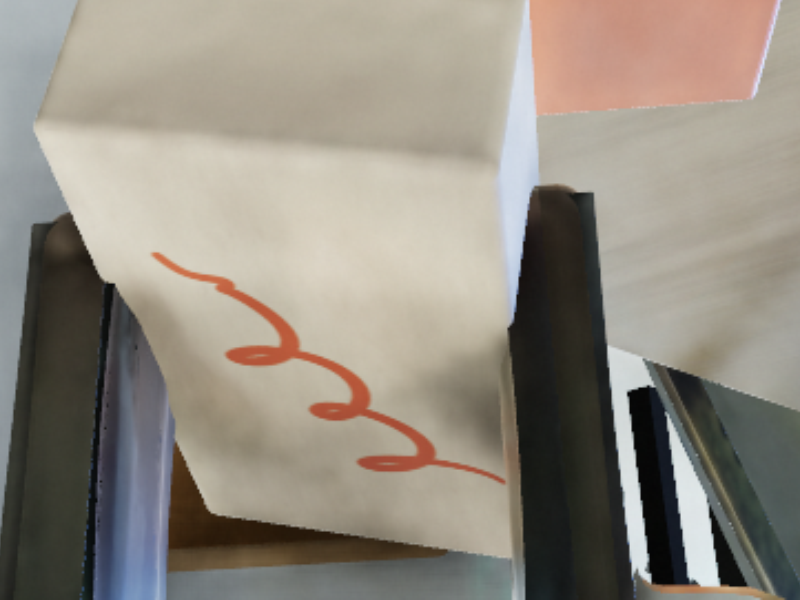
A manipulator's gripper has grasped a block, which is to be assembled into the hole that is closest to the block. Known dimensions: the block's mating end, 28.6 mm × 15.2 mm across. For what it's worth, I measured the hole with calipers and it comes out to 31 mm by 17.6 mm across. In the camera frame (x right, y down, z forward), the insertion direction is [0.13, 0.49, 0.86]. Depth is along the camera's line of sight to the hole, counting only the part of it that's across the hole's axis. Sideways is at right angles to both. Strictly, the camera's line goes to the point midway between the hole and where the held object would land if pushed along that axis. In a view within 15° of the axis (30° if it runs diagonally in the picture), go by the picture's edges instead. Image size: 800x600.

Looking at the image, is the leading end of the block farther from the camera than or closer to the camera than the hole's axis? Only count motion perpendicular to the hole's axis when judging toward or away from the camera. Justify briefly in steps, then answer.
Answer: Leading end at (381, 456), hole at (234, 444)
Gap along the axis ≈ 2.9 mm
Pushed straight in, it lands at (384, 464)
Its miss has a component of 86.6 px closer to the camera
Scale that way ≈ 11.11 px/mm
Offset = 86.6 / 11.11 = 7.8 mm
Answer: Closer
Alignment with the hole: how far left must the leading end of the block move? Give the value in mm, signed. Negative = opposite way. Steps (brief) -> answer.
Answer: Leading end at (381, 456), hole at (234, 444)
Gap along the axis ≈ 2.9 mm
Pushed straight in, it lands at (384, 464)
Its miss has a component of 126.7 px right
Scale that way ≈ 11.21 px/mm
Offset = 126.7 / 11.21 = 11.3 mm
Answer: +11.3
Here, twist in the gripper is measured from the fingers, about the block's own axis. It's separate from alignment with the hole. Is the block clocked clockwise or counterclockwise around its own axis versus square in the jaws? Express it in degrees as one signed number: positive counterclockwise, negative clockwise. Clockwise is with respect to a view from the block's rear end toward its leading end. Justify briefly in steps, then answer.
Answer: Across its leading end, its midline runs from (225, 434) to (544, 478)
Square in the fingers, that would run from (221, 463) to (545, 448)
So it's rolled about 11° clockwise
Answer: -11
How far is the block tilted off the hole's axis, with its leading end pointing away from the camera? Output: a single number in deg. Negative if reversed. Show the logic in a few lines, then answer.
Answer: If it were straight, the block would be seen about 14° from end-on
It's seen about 24° from end-on
Its rear end leans 24 - 14 = 10° farther from the camera, so its leading end points closer to the camera
Answer: -10
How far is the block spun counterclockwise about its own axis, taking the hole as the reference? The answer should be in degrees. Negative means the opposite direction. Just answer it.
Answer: -12
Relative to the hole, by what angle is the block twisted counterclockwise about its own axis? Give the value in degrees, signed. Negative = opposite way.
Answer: -12
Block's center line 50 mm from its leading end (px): (302, 139)
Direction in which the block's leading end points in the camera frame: [0.15, 0.63, 0.76]
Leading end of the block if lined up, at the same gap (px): (229, 436)
